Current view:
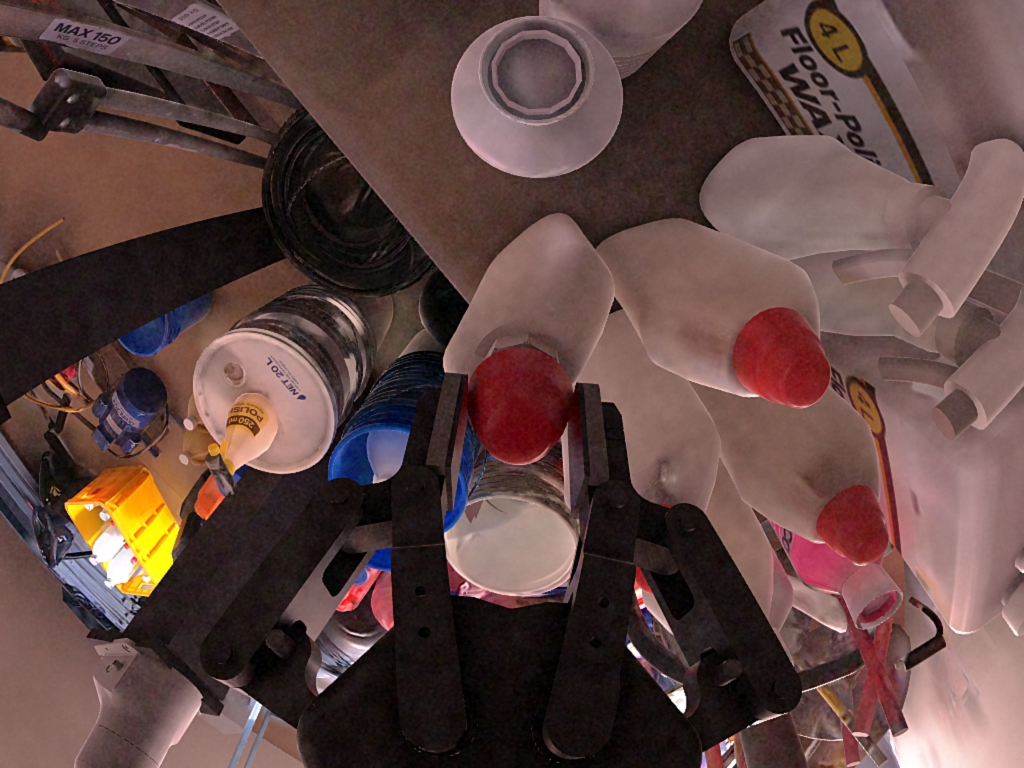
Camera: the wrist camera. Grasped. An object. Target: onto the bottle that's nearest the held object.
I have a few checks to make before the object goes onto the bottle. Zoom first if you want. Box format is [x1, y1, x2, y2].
[400, 330, 600, 530]
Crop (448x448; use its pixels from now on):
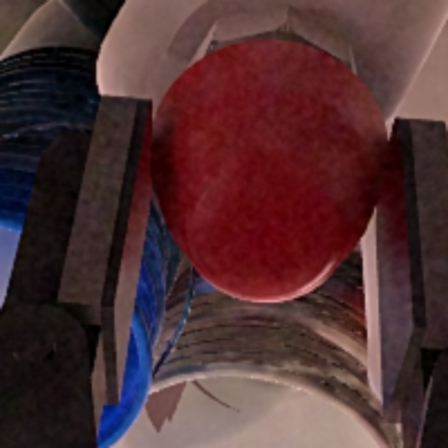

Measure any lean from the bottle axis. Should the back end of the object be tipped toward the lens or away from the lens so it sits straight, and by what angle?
Away from the lens, 6°

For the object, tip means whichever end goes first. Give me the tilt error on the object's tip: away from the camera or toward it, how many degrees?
Away from the camera, 6°

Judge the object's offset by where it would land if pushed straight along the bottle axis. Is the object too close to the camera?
No.
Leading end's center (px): [268, 154]
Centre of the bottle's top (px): [269, 118]
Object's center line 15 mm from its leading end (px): [266, 193]
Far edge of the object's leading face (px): [259, 263]
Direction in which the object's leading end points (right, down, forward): [0.03, -0.31, 0.95]
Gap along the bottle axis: 4.5 mm
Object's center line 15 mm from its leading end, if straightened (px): [264, 203]
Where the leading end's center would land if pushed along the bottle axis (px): [269, 141]
